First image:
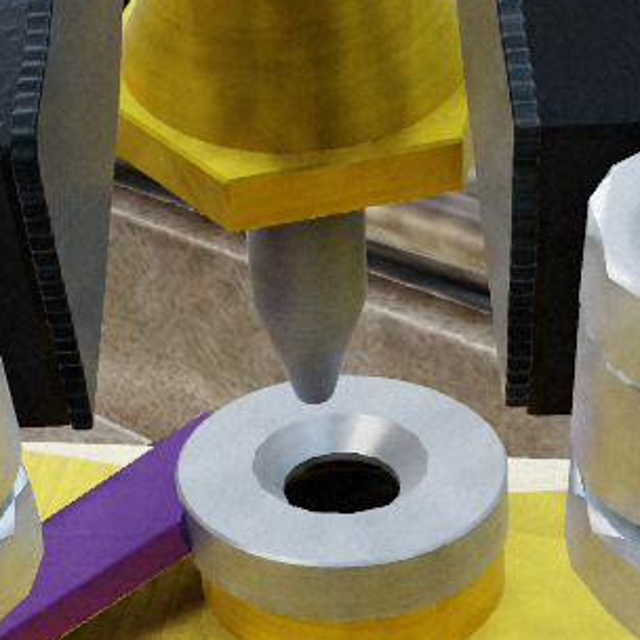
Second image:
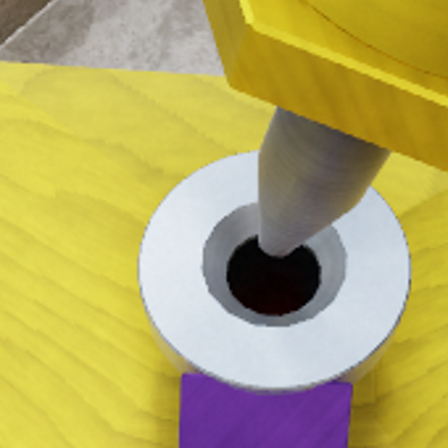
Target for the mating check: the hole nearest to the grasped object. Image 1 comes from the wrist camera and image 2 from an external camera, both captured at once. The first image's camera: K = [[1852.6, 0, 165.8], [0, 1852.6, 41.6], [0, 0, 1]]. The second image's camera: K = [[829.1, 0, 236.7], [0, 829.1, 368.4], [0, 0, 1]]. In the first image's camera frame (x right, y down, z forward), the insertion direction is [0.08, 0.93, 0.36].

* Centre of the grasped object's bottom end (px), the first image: (314, 389)
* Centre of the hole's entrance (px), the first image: (340, 461)
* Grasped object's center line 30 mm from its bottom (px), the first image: (300, 124)
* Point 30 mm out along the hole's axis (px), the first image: (322, 160)
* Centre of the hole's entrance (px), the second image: (274, 261)
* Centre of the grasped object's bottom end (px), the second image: (275, 241)
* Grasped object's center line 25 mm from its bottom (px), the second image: (368, 62)
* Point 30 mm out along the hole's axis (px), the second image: (284, 64)
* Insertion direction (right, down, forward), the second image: [0.01, 0.38, 0.93]
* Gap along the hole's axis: 7.5 mm
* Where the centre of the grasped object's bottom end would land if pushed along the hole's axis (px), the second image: (273, 277)
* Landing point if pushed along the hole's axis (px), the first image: (318, 461)

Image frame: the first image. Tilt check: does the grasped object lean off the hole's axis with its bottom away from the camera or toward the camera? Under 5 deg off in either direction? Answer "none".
Away

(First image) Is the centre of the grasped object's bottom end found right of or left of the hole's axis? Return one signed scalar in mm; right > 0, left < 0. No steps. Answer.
-1.9

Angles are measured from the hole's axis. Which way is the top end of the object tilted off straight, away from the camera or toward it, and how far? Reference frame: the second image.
Away from the camera, 2 degrees

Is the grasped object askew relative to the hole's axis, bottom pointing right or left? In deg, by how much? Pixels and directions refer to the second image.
Left, 14 deg
